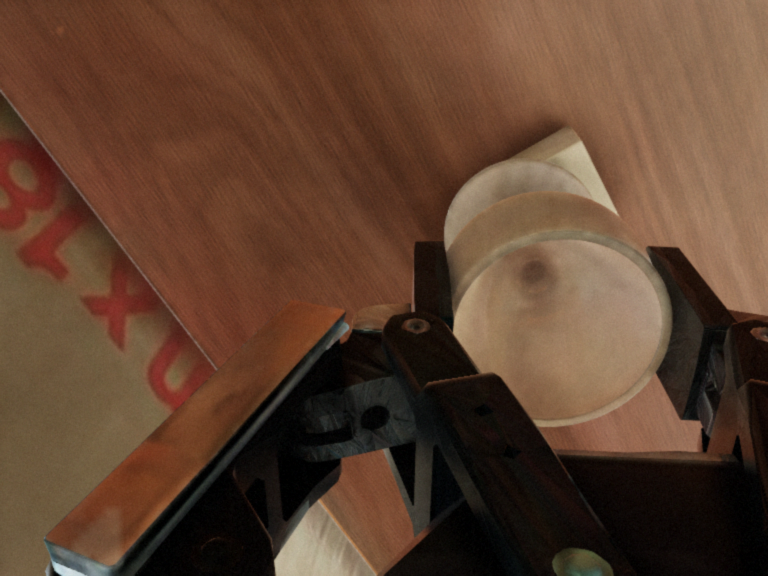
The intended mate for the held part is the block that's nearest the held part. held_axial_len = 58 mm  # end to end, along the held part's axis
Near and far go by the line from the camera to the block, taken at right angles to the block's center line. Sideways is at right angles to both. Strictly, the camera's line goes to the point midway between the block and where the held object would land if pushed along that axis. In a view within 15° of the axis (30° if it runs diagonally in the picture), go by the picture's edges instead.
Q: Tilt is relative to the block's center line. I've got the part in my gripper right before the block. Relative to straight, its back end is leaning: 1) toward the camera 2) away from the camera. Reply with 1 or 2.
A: 1
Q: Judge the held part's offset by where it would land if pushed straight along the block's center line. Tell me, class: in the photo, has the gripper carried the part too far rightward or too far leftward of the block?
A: It has carried it too far leftward.
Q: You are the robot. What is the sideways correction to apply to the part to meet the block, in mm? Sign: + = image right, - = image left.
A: +10.9 mm
